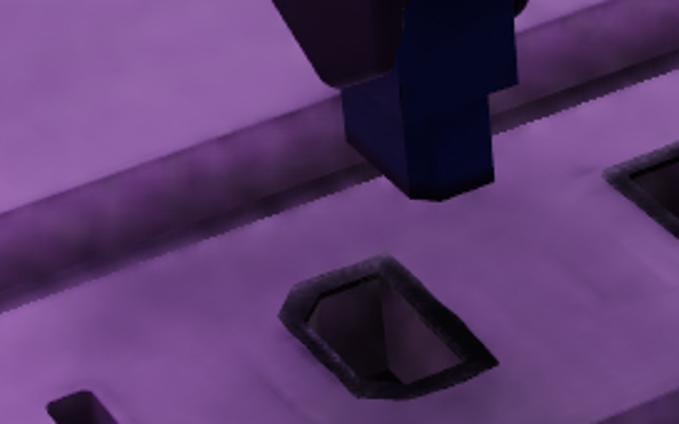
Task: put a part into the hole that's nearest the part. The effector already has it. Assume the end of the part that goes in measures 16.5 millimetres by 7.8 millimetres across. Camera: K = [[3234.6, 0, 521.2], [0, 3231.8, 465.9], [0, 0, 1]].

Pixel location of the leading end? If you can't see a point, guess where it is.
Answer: (414, 156)
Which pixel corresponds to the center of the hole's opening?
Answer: (377, 332)
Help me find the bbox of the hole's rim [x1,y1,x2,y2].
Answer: [305, 273, 461, 382]
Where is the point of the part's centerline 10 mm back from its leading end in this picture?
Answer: (405, 63)
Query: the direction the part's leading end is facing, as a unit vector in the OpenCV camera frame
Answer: [0.06, 0.80, 0.60]
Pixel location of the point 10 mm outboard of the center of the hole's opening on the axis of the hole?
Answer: (366, 244)
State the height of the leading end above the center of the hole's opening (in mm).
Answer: 15.6
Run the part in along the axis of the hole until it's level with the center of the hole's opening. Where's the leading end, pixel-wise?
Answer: (429, 294)
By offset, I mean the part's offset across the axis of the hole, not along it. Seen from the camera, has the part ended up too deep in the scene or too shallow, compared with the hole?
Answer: Too deep
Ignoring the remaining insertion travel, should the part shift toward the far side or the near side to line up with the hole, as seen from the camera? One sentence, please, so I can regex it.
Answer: It should shift toward the near side.
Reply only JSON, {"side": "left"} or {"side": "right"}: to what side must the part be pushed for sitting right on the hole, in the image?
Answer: {"side": "left"}
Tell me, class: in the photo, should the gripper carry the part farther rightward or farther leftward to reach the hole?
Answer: It should carry it farther leftward.
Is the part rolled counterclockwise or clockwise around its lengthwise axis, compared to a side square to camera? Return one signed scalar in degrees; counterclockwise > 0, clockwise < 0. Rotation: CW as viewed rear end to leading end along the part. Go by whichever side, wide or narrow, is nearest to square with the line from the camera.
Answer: 26.1
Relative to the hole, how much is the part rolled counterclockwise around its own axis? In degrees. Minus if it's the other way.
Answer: 0.7
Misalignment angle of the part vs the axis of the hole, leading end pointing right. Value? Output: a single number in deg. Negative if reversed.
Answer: -0.4
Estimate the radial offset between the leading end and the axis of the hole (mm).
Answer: 7.5
